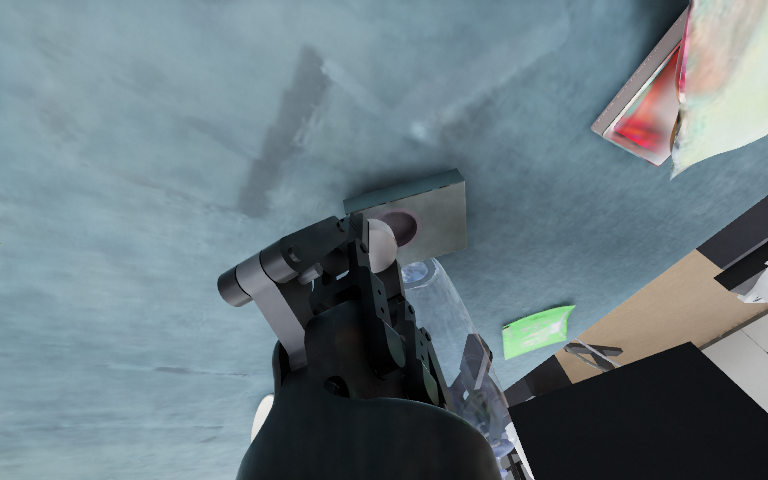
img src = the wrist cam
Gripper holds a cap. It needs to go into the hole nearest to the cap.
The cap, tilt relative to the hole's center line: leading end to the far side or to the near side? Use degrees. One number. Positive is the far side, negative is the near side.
15
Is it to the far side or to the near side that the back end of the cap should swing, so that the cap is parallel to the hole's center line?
far side
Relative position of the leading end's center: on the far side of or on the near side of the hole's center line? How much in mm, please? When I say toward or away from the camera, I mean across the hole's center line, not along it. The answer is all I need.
20 mm to the near side
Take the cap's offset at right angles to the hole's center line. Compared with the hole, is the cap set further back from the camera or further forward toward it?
Further forward
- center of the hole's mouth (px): x=393, y=231
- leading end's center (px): x=369, y=240
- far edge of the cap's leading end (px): x=375, y=260
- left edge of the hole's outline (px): x=370, y=237
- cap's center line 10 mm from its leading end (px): x=371, y=247
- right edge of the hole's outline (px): x=416, y=224
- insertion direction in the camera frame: [-0.19, -0.67, 0.72]
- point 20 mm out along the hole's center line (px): x=399, y=249
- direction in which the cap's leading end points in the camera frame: [-0.14, -0.46, 0.87]
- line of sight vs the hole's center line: 43°
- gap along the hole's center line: 24 mm
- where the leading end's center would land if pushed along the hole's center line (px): x=364, y=217
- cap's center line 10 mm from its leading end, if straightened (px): x=372, y=250
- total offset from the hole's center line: 27 mm
